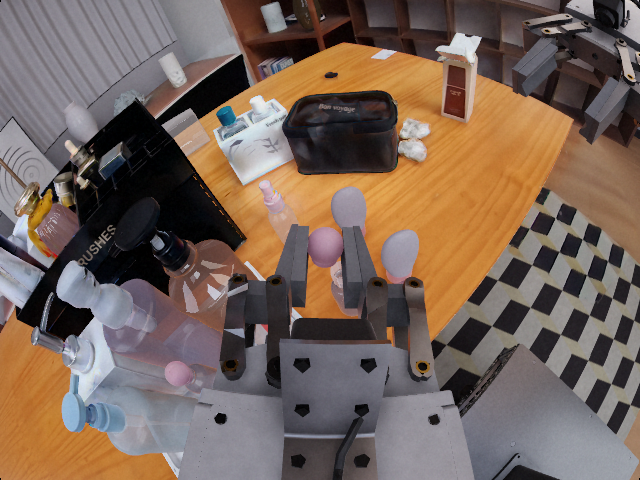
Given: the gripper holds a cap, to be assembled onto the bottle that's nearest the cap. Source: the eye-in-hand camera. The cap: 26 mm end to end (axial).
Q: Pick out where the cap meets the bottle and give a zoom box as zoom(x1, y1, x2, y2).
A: zoom(280, 230, 390, 340)
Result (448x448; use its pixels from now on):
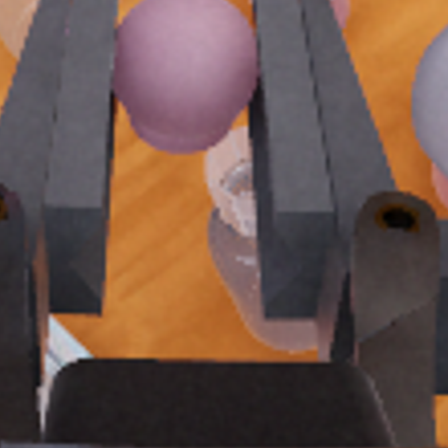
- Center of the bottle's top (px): (245, 161)
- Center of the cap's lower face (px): (181, 110)
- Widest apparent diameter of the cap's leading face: 109 px
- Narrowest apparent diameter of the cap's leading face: 85 px
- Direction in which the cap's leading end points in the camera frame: [-0.03, 0.66, 0.75]
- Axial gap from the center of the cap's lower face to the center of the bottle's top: 43 mm
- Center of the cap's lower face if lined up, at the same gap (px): (206, 55)
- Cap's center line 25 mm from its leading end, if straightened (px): (148, 34)
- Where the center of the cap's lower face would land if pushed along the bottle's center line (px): (224, 209)

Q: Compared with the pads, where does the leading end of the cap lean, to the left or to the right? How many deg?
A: 0°

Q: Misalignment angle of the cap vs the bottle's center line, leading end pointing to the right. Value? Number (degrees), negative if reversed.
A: -16

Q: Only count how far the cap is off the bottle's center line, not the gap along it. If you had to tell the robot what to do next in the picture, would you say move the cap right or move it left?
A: I'd say move it right.

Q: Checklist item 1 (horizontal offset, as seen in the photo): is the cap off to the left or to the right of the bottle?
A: Left

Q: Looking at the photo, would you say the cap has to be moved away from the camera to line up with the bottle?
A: Yes

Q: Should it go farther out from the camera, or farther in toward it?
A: Farther out from the camera, 9 mm.

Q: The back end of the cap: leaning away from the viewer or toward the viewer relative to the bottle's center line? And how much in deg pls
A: Away, 4°
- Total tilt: 17°
